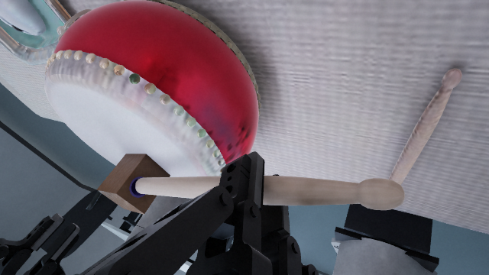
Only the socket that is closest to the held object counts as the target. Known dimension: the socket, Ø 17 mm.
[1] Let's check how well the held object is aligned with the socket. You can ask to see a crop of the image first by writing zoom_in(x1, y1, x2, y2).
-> zoom_in(120, 130, 220, 230)
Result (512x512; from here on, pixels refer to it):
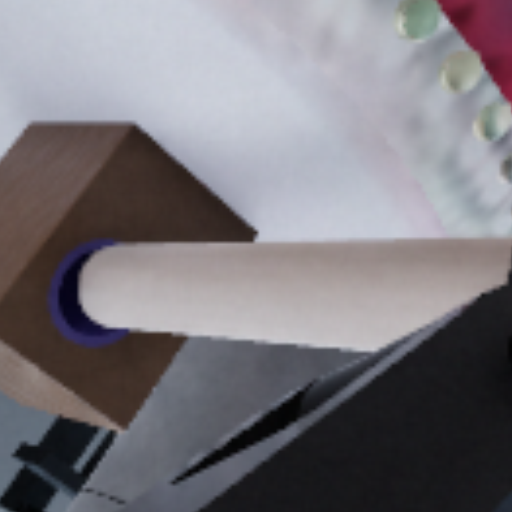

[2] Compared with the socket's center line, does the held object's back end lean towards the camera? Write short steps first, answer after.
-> Leading end at x=115, y=285
50 mm back along its center line: x=226, y=290
If it were straight, that would be at x=261, y=306
The difference has a component of 35.7 px towards the camera
At about 5.03 px/mm, that's 35.7 / 5.03 = 7.1 mm
Its back end leans asin(7.1 / 50) = 8° that way, so its leading end points away from the camera
=> yes

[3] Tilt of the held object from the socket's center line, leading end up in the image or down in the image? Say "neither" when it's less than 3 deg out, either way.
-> neither

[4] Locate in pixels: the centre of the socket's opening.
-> x=99, y=292

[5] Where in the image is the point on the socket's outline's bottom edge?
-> x=90, y=336

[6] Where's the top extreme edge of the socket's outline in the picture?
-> x=109, y=249

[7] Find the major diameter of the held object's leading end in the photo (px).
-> 81 px

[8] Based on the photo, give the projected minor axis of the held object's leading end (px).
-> 75 px

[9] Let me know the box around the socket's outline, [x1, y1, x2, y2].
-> [58, 249, 139, 336]

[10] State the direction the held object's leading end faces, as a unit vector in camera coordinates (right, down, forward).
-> [-0.65, 0.11, 0.75]

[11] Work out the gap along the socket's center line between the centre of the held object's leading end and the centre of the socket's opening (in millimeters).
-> 7.1 mm

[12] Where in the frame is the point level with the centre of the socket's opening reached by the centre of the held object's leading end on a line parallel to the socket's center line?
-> x=96, y=283

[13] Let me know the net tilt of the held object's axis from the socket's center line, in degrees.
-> 8 deg

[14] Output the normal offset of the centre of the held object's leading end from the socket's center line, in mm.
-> 2.1 mm
